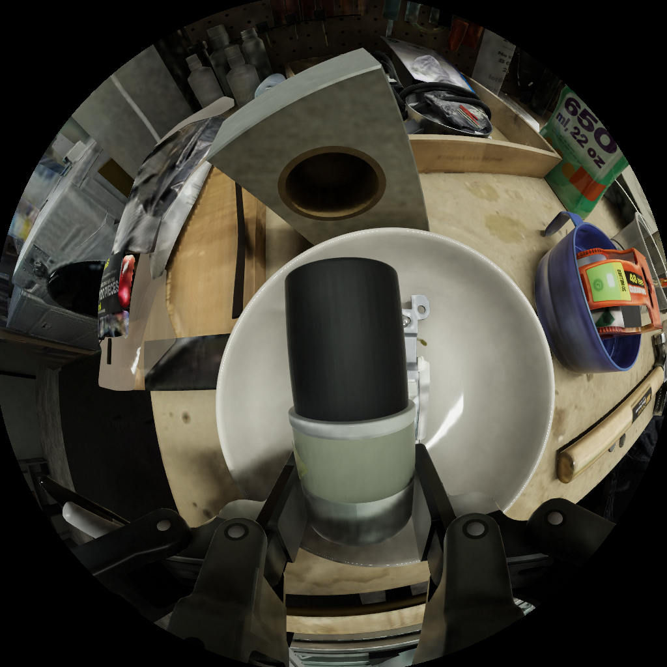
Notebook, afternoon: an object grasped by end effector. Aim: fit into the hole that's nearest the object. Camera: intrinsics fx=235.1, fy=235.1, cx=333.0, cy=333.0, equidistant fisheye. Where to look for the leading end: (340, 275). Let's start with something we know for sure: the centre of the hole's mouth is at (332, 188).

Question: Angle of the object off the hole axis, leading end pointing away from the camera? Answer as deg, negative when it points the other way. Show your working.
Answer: If it were straight, the object would be seen about 65° from end-on
It's seen about 73° from end-on
Its back end leans 73 - 65 = 8° farther from the camera, so its leading end points closer to the camera
Final answer: -8
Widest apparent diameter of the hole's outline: 94 px
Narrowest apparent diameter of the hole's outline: 64 px
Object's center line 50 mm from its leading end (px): (353, 437)
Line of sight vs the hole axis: 44°
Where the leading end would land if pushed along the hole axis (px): (331, 188)
